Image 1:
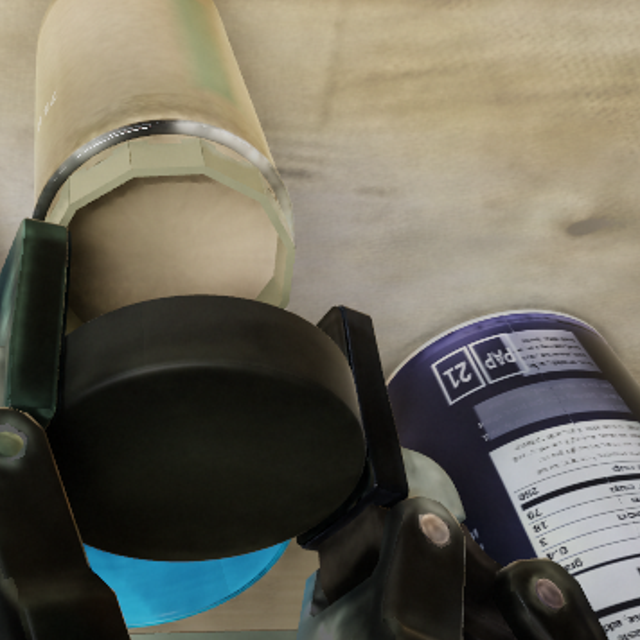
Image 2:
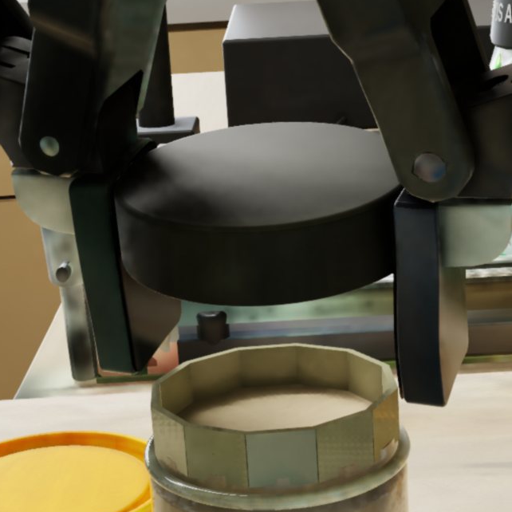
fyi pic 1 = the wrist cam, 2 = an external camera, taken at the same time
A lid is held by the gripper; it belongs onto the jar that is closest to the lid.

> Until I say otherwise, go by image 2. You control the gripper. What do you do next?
Tilt the lid's tail end 8° away from the camera, pivoting on its leading end. Shift the lid 1.4 mm left and 4.9 mm away from the camera. Then slide it straight on.
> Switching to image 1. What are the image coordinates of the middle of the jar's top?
(167, 281)
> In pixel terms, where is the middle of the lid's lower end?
(188, 409)
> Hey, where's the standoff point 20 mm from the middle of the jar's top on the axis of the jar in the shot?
(177, 355)
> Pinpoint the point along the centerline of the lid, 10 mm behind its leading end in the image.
(192, 462)
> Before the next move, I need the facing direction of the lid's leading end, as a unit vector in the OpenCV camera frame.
[-0.01, -0.79, 0.62]
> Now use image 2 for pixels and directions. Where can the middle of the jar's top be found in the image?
(272, 384)
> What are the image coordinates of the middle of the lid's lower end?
(272, 243)
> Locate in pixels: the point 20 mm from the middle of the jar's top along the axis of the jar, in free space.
(266, 277)
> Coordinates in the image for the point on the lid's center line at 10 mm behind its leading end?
(266, 188)
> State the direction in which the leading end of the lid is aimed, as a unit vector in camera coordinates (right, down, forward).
[0.08, 0.90, 0.43]
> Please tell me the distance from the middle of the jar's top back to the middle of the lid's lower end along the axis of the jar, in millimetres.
27.2
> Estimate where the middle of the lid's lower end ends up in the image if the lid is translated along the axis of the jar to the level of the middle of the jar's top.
(281, 394)
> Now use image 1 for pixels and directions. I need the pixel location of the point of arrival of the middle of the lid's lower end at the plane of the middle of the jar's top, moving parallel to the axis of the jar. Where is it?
(173, 304)
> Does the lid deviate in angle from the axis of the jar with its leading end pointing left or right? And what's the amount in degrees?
3° right
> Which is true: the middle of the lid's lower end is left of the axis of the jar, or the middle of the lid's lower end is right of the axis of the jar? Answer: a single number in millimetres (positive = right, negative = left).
0.6
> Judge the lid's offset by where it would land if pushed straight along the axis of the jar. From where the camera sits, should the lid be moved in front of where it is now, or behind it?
in front
